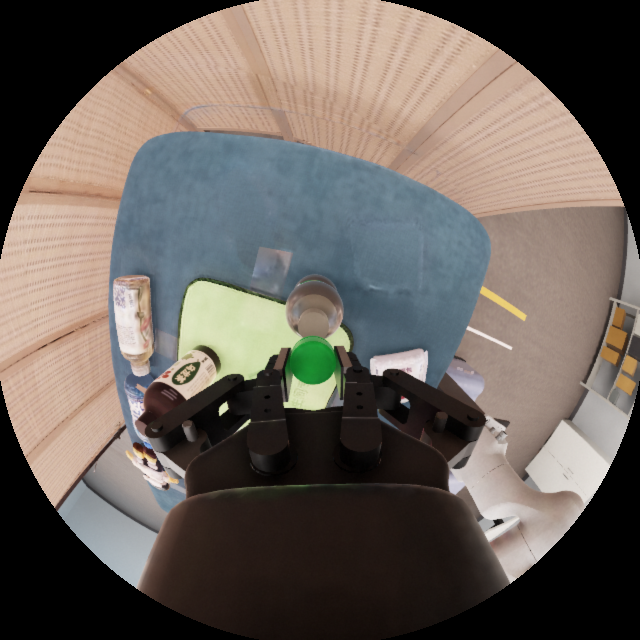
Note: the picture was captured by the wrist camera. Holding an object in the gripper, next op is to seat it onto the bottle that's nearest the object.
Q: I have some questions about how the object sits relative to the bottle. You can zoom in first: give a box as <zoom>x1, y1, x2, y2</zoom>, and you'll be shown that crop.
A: <zoom>260, 260, 380, 380</zoom>
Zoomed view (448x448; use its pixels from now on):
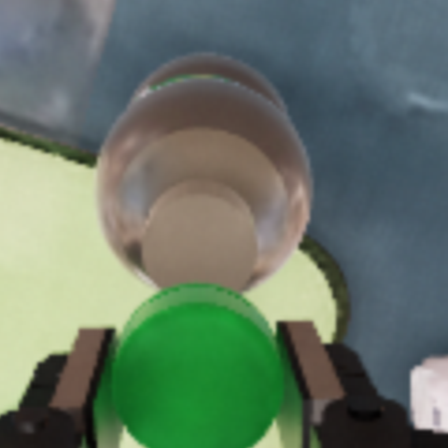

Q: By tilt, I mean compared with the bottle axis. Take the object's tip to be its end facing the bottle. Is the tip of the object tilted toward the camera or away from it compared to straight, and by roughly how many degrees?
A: Away from the camera, 9°

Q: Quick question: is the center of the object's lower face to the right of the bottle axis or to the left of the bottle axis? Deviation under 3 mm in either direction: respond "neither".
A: neither

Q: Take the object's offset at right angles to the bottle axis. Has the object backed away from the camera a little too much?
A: Yes

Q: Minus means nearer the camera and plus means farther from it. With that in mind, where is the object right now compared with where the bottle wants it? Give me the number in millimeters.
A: +11 mm

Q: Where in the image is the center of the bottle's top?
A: (199, 251)

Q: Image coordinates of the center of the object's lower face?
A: (197, 359)

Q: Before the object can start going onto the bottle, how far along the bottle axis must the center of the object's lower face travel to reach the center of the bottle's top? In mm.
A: Can't tell exactly at this size: roughly 23 to 42 mm. A closer look would settle it.

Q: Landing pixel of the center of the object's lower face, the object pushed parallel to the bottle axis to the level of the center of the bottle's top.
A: (200, 300)
